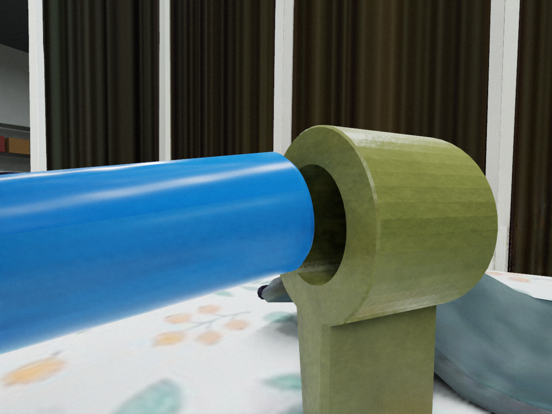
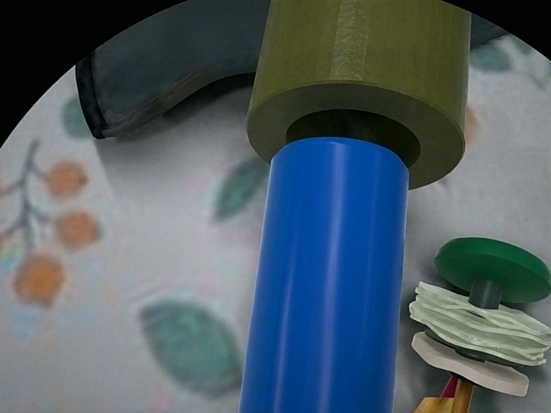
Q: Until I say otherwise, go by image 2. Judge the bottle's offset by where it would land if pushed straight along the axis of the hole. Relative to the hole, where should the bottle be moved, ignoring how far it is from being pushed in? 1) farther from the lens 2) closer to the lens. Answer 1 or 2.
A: 1

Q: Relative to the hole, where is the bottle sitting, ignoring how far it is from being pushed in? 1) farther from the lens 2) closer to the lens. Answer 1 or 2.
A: 2

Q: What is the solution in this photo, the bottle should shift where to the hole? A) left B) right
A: B

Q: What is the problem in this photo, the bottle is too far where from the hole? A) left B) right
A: A

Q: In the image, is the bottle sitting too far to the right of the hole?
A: No

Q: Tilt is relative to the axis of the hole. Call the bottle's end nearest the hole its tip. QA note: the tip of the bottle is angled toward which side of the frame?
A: Left

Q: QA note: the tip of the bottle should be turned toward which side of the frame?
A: Right

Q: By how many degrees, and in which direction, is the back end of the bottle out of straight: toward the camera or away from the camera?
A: 8.2°, away from the camera

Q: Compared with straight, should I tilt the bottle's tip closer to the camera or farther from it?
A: Farther from the camera.

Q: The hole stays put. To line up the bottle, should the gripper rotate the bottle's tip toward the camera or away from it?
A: Rotate the tip 8.2° away from the camera.
